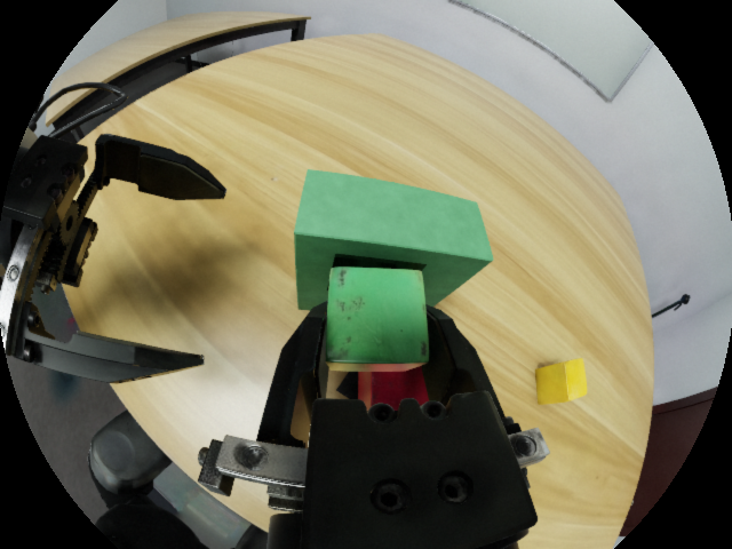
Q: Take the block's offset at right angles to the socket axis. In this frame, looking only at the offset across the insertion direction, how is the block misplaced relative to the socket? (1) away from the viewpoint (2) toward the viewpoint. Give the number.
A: 2
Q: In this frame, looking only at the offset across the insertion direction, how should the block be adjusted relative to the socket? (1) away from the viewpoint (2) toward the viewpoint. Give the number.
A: 1
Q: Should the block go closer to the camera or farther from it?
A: Farther
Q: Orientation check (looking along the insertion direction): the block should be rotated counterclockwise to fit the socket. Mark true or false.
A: False
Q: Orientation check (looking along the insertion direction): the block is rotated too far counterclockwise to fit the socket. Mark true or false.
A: True
